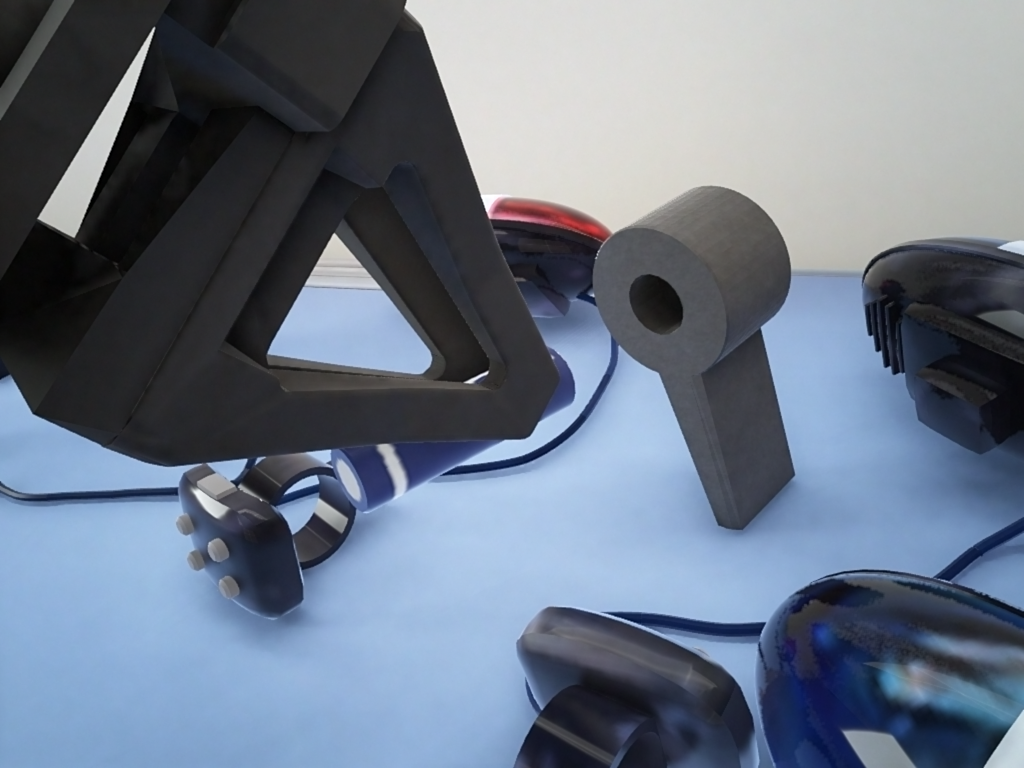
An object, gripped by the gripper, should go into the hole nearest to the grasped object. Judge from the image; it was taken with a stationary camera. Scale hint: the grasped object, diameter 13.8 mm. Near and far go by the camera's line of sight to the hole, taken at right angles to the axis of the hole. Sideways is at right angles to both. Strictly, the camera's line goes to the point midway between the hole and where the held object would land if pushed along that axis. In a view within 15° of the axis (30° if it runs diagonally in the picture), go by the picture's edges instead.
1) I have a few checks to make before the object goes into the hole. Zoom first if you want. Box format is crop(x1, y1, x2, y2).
crop(310, 50, 820, 560)
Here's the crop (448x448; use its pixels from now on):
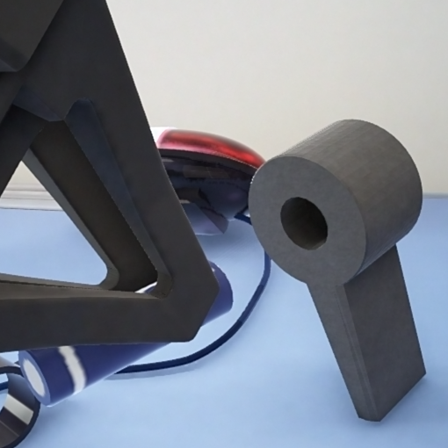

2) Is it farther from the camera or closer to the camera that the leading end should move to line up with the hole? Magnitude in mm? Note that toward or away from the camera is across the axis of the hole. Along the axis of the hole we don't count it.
closer, 2 mm

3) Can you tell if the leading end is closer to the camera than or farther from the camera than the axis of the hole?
farther

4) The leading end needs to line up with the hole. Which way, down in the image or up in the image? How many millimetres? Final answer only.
0 mm

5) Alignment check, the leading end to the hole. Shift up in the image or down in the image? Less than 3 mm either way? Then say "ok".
ok

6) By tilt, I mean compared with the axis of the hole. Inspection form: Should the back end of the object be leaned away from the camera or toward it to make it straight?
The back end should be leaned 4° toward the camera.

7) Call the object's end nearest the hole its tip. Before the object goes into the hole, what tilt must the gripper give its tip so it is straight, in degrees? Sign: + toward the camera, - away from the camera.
-4°

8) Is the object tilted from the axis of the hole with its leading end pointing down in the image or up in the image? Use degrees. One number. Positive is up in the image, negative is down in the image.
-7

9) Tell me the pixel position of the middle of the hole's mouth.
(303, 223)

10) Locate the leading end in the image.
(218, 284)

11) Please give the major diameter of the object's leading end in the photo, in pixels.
58 px

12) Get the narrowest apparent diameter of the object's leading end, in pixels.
31 px

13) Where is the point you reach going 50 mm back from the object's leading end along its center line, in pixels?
(34, 377)

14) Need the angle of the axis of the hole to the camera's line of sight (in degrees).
45°

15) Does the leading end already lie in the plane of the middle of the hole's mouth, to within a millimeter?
no

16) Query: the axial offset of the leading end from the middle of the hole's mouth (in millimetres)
32 mm

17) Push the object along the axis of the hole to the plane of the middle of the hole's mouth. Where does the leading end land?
(299, 228)

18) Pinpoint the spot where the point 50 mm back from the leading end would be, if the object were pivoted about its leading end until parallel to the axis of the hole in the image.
(53, 398)

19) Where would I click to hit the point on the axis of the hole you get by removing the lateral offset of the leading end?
(222, 280)

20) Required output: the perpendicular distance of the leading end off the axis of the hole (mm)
2 mm
